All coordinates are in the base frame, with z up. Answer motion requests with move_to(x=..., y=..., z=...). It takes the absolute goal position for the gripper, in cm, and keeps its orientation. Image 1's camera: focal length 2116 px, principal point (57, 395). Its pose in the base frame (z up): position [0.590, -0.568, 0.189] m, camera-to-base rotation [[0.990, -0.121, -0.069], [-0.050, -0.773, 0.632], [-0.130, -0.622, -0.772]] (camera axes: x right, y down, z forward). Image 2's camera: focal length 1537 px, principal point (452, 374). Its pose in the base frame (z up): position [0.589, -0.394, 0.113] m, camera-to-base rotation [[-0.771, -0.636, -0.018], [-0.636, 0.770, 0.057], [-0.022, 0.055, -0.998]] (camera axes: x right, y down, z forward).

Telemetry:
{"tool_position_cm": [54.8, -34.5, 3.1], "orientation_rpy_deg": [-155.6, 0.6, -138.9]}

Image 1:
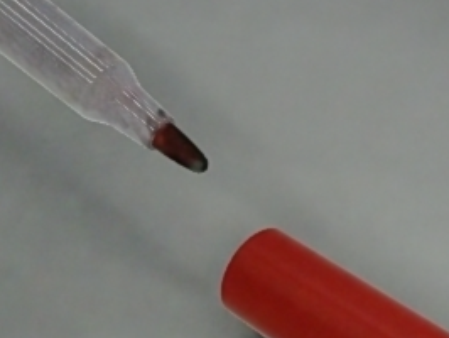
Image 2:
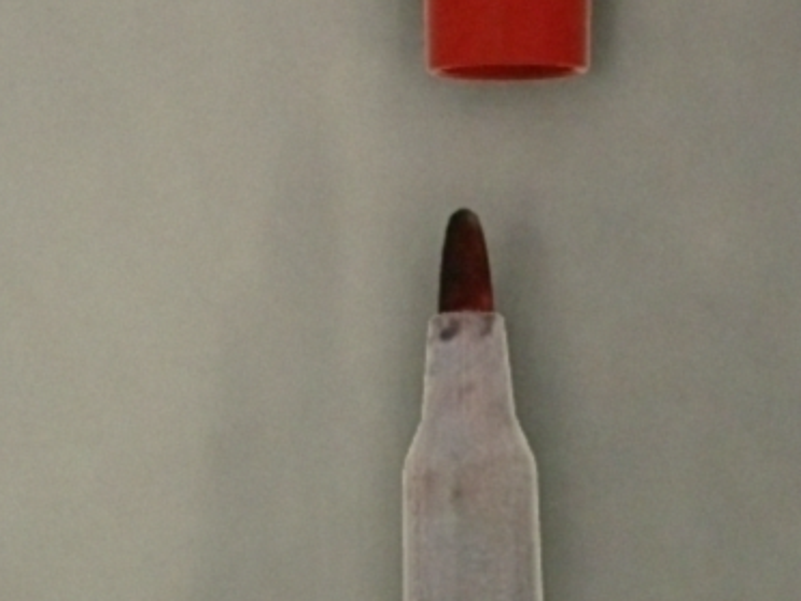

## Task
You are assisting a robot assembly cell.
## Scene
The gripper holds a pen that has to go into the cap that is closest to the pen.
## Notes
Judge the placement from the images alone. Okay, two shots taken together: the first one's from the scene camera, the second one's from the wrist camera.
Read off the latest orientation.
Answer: [-155.6, 0.6, -138.9]
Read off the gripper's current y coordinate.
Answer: -34.5
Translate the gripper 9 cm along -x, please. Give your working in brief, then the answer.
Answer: Now at [54.8, -34.5, 3.1]
Move by [-9.0, 0.0, 0.0]
x: 54.8 - 9.0 = 45.8
y: -34.5 + 0.0 = -34.5
z: 3.1 + 0.0 = 3.1
Final answer: move_to(x=45.8, y=-34.5, z=3.1)
